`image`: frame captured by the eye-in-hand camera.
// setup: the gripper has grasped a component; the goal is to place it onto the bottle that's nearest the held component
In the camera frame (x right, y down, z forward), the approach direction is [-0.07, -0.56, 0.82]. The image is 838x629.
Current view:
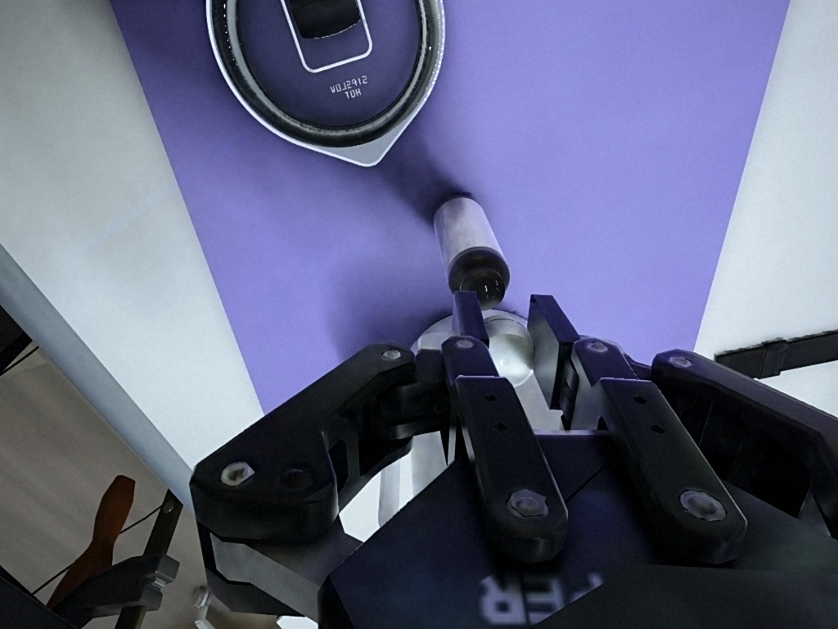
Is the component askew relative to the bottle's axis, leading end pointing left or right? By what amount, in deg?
0°
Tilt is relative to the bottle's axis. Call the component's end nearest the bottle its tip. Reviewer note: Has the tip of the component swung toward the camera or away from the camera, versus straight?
The tip has swung 10° away from the camera.
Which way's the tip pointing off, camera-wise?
Away from the camera.
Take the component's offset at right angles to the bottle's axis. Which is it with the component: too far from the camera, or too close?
Too far from the camera, 8 mm.
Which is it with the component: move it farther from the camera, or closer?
Move it closer to the camera, 8 mm.
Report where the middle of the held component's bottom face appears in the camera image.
(498, 342)
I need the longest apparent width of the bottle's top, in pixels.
44
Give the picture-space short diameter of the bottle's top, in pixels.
36
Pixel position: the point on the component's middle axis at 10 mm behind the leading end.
(503, 357)
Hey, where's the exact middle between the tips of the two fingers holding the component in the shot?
(499, 320)
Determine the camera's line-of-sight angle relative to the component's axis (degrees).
30
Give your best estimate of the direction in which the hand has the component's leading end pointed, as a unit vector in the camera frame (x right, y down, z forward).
[-0.01, -0.43, 0.90]
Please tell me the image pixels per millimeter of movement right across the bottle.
2.7
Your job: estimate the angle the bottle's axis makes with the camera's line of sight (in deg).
34
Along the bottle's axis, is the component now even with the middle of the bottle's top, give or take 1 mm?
No
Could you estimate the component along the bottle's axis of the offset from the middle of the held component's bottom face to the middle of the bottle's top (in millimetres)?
20
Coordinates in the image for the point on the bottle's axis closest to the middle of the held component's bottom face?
(494, 325)
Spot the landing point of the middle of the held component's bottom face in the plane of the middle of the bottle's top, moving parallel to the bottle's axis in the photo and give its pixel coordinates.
(487, 309)
